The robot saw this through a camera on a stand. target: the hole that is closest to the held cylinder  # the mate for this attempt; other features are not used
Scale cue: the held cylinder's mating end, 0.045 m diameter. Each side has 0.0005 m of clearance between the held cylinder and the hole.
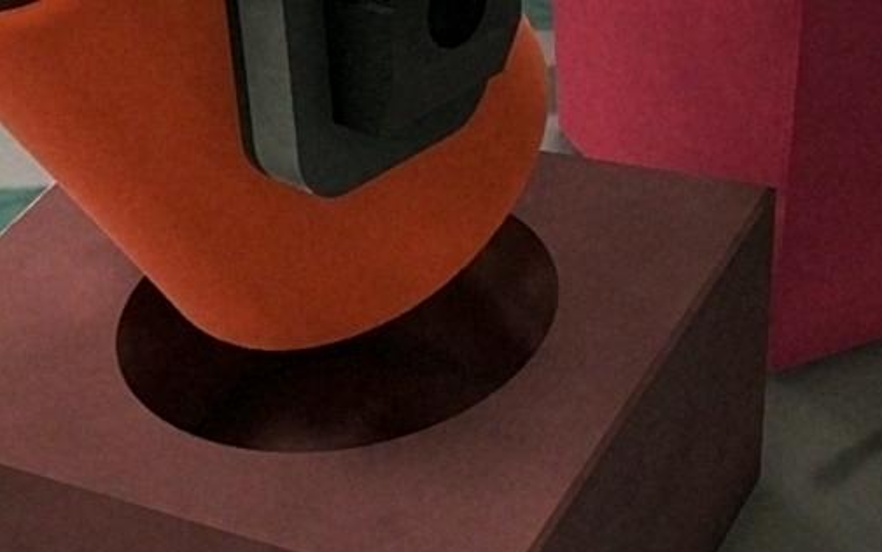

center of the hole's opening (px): x=332, y=306
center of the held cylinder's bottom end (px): x=345, y=165
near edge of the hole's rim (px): x=349, y=449
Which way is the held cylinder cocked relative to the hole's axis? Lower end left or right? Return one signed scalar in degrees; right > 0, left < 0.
21
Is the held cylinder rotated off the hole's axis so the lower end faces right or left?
right
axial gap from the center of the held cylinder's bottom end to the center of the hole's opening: 10.2 mm
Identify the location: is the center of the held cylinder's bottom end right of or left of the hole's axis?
right
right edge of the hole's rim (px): x=560, y=272
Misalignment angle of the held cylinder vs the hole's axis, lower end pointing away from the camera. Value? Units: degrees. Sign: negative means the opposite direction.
16
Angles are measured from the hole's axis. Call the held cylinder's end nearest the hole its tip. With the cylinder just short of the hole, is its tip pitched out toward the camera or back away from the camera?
Back away from the camera
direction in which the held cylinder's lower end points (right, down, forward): [0.52, 0.42, 0.74]
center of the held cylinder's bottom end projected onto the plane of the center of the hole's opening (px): x=356, y=248
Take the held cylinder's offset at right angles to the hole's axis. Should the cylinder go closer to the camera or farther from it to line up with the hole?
Closer
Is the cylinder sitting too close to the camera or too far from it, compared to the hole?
Too far
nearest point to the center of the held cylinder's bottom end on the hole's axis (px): x=320, y=222
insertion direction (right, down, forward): [0.19, 0.72, 0.67]
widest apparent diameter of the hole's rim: 448 px
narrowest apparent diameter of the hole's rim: 262 px
